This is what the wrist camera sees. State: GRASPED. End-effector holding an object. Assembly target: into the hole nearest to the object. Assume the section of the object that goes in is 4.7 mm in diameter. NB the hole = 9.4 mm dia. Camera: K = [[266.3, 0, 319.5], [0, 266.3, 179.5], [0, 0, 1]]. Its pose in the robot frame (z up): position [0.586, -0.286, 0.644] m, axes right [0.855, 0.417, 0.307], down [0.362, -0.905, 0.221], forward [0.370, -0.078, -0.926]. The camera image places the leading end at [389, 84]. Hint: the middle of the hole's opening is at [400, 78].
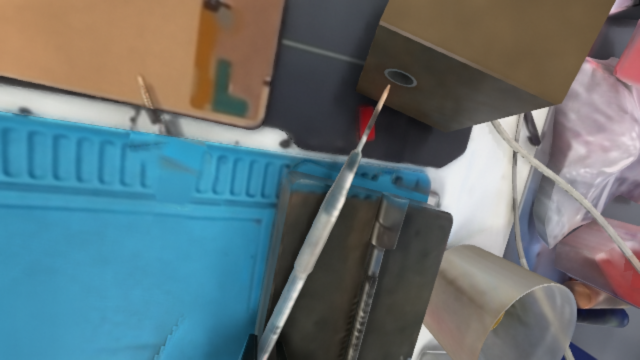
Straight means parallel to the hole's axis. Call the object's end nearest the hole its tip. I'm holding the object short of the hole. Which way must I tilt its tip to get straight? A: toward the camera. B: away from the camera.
B

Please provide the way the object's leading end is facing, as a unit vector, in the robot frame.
[-0.03, 1.00, 0.07]

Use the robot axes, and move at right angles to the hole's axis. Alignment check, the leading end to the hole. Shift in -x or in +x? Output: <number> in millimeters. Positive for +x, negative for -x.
3.9

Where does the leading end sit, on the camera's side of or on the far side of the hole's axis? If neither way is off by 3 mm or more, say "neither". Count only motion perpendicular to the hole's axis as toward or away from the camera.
camera's side

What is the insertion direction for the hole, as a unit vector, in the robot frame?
[0.00, 1.00, 0.00]
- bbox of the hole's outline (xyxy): [387, 70, 413, 85]
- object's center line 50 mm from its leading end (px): [326, 217]
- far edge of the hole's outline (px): [397, 82]
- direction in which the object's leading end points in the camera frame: [0.41, -0.90, -0.15]
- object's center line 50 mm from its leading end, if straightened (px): [325, 220]
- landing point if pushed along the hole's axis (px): [395, 71]
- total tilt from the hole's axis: 4 degrees
